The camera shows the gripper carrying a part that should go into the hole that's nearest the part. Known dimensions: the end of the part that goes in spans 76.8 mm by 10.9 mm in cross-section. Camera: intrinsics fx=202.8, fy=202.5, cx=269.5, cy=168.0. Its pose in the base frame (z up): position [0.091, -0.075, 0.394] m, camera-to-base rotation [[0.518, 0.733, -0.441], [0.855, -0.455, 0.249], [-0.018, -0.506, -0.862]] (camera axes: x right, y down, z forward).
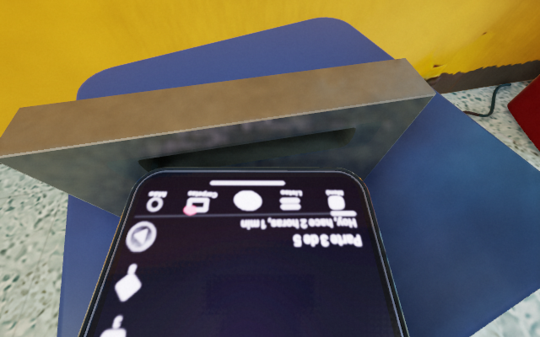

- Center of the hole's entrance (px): (252, 152)
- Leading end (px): (253, 172)
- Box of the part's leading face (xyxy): [159, 164, 345, 178]
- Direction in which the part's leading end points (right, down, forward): [-0.01, -0.87, 0.50]
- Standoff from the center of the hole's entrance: 7 mm
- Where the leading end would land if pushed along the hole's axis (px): (251, 156)
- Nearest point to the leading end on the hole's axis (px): (254, 168)
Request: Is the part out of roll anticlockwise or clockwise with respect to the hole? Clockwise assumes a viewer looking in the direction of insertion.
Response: Clockwise
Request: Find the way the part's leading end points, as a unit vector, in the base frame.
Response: [-0.86, 0.51, 0.01]
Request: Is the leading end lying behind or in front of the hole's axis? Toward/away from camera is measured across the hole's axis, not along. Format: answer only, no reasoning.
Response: Behind
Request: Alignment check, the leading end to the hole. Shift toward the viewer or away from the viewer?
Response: Toward
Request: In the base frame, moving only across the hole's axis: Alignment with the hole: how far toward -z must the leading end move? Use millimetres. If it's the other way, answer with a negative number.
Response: -2
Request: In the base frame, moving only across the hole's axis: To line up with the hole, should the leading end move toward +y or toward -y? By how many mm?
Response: +y, 1 mm
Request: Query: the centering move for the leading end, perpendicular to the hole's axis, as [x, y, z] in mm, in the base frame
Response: [0.2, 0.6, 2.1]
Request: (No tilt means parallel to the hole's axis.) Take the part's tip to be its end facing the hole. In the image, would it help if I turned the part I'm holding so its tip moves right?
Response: No
